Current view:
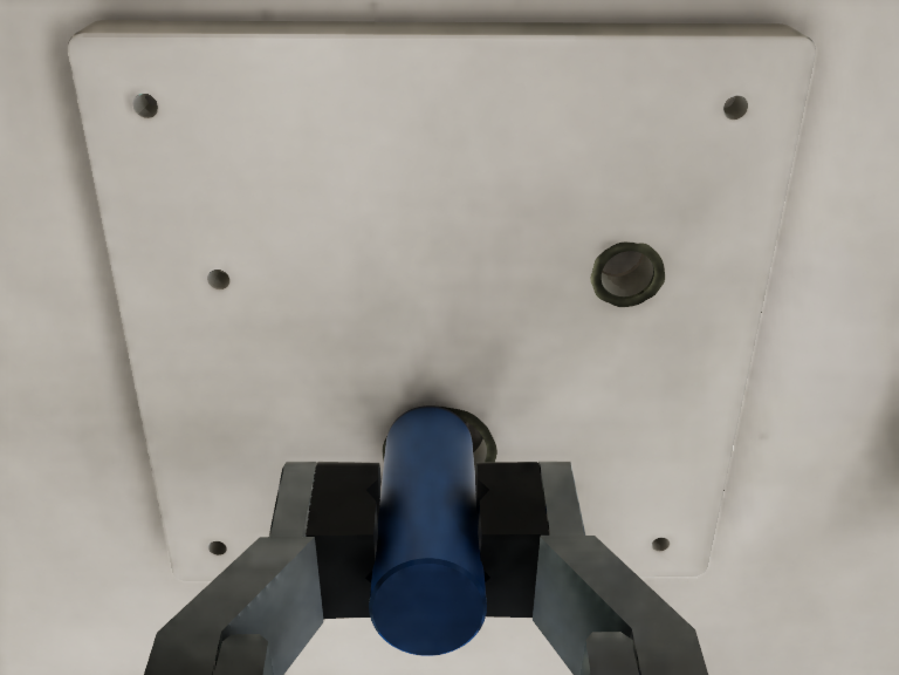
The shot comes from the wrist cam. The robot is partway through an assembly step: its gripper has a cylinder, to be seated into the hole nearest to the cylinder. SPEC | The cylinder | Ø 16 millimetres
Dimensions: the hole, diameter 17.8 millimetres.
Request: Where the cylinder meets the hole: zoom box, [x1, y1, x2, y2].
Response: [120, 155, 640, 675]
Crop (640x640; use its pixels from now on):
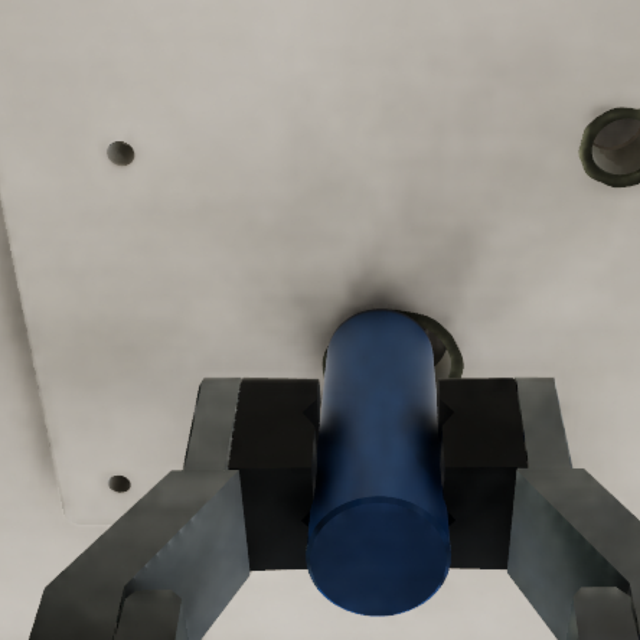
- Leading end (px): (380, 355)
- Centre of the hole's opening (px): (393, 368)
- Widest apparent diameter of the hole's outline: 115 px
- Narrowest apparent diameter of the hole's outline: 92 px
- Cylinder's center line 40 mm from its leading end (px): (379, 512)
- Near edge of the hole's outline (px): (392, 320)
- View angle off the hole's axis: 38°
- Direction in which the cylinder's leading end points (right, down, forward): [-0.02, -0.35, 0.94]
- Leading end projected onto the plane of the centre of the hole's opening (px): (380, 348)
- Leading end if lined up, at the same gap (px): (393, 375)
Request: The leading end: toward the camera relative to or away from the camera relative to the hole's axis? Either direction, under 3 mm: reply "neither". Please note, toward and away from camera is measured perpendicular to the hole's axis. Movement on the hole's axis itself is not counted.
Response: Toward
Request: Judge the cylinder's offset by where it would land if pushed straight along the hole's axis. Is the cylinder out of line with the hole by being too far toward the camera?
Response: Yes
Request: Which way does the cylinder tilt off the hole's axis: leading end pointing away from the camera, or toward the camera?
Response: Away
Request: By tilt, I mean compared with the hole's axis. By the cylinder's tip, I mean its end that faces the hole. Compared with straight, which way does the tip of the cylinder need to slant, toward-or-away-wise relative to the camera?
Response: Toward the camera
